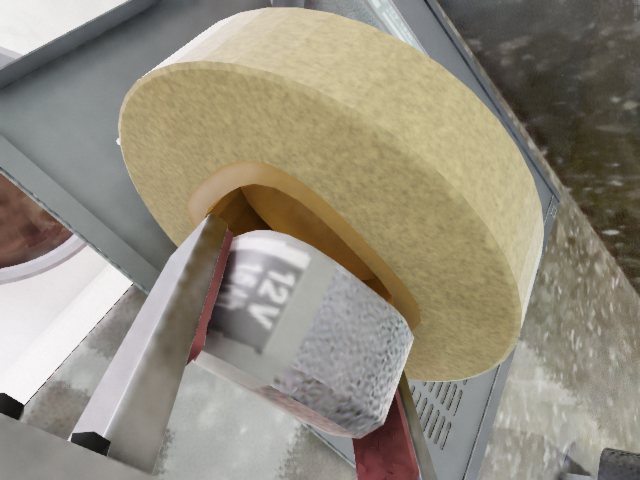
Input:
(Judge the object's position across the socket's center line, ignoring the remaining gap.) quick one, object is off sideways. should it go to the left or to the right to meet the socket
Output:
to the left
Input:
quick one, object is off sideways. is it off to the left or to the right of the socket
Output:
to the right
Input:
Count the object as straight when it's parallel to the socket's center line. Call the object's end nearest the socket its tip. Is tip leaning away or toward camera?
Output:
toward
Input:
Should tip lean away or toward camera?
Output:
away
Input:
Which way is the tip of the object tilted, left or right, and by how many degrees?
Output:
Left, 5 degrees
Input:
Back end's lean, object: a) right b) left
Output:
a
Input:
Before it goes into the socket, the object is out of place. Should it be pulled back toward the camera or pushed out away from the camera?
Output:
Pushed out
